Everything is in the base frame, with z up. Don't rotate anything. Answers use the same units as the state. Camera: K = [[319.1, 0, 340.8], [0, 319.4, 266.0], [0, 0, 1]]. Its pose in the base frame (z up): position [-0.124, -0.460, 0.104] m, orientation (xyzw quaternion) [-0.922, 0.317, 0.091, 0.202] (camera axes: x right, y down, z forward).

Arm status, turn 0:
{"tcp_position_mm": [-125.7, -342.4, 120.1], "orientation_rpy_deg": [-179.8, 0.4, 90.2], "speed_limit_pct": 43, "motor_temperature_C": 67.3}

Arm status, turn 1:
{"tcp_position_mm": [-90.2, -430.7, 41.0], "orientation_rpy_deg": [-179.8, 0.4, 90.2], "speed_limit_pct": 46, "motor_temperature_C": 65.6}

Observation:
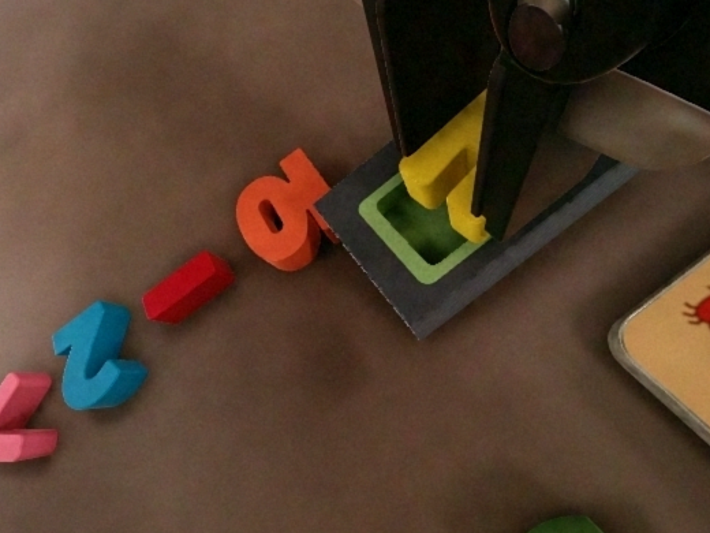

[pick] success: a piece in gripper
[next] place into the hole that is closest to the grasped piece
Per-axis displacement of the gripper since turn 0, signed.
[35.5, -88.3, -79.1]
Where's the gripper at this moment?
[-90.2, -430.7, 41.0]
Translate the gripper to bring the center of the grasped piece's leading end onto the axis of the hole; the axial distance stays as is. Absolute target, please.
[-98.4, -428.6, 41.0]
